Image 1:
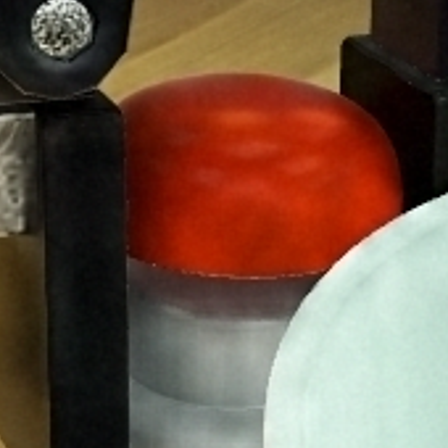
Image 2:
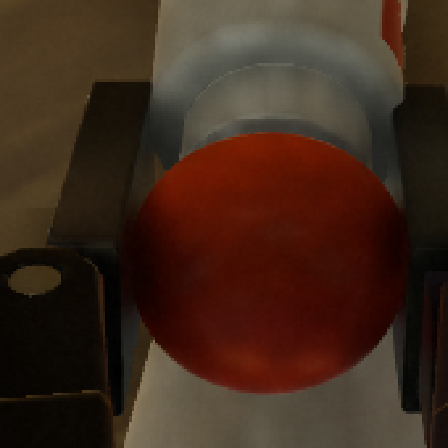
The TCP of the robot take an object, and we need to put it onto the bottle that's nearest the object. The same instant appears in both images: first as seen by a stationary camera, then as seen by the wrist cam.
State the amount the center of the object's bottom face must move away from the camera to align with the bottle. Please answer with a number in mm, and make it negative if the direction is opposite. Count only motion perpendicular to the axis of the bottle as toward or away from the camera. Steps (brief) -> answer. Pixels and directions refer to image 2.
Image 2: leading end at x=269, y=247, bottle at x=274, y=195
Image 1: leading end at x=241, y=217, bottle at x=231, y=259
Let g be the gap along the axis, d the offset away from image 2's camera, and s the offset to the right in image 2
s ≈ -0.2 mm
In image 2 it looks 5.7 mm out along the axis: 0.65 g + 0.76 d = 5.7
In image 1 it looks 4.0 mm out along the axis: 0.86 g - 0.48 d + 0.17 s = 4.0
Solving: g = 6.0 mm, d = 2.4 mm
Final answer: -2.4
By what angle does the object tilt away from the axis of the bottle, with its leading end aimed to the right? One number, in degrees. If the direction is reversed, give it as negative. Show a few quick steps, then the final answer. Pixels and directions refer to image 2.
Leading end at x=269, y=247
10 mm back along its center line: x=268, y=304
If it were straight, that would be at x=266, y=314
The difference has a component of 2.2 px to the right
At about 9.74 px/mm, that's 2.2 / 9.74 = 0.2 mm
Its rear end leans asin(0.2 / 10) = 1° that way, so its leading end points to the left
Final answer: -1
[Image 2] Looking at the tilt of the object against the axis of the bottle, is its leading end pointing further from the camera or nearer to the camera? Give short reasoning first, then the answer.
If it were straight, the object would be seen about 43° from end-on
It's seen about 35° from end-on
Its rear end leans 43 - 35 = 8° nearer to the camera, so its leading end points further from the camera
Final answer: further
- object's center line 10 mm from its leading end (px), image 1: x=244, y=114
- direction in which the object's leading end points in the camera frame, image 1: [-0.08, 0.91, 0.41]
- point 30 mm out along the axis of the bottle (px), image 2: x=263, y=405
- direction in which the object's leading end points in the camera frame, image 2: [-0.04, -0.42, 0.91]
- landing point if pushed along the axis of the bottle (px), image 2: x=271, y=211
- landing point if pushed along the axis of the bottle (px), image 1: x=237, y=272
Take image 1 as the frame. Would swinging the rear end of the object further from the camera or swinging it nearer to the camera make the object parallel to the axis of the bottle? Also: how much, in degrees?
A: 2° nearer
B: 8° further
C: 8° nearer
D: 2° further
C
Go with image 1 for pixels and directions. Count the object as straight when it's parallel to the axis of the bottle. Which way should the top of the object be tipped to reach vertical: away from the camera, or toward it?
toward
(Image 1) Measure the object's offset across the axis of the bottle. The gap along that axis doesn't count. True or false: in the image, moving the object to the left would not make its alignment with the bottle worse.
True
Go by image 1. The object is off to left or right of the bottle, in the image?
Right
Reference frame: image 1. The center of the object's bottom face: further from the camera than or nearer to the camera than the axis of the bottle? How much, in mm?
2.3 mm nearer
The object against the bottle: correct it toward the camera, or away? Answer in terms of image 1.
away
